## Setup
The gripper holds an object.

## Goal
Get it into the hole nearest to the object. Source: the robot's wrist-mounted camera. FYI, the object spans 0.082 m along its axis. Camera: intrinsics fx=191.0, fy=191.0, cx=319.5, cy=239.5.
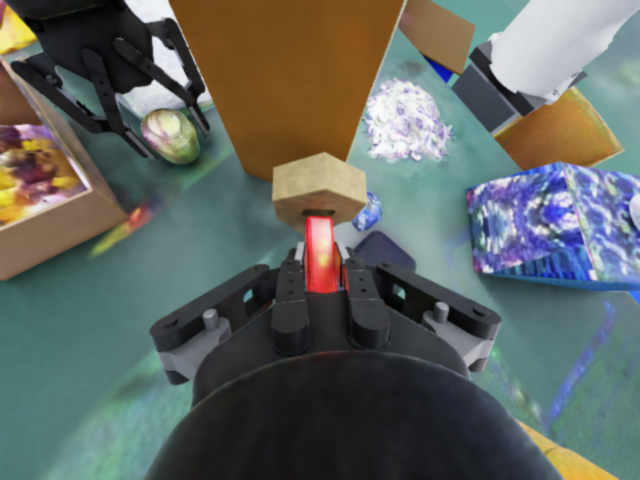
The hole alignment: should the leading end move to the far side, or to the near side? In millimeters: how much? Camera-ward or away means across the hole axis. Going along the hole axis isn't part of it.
Unclear from this view: probably between 8.0 mm to the near side and 3.0 mm to the far side. A closer look or another angle would help.
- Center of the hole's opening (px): [318, 212]
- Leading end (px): [318, 217]
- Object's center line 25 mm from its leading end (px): [319, 244]
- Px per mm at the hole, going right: 1.1
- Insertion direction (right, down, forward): [-0.03, -0.97, 0.23]
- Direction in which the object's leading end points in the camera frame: [-0.04, -0.97, 0.25]
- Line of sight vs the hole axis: 69°
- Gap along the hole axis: 2.5 mm
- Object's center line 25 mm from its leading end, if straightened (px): [319, 244]
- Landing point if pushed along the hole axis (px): [318, 214]
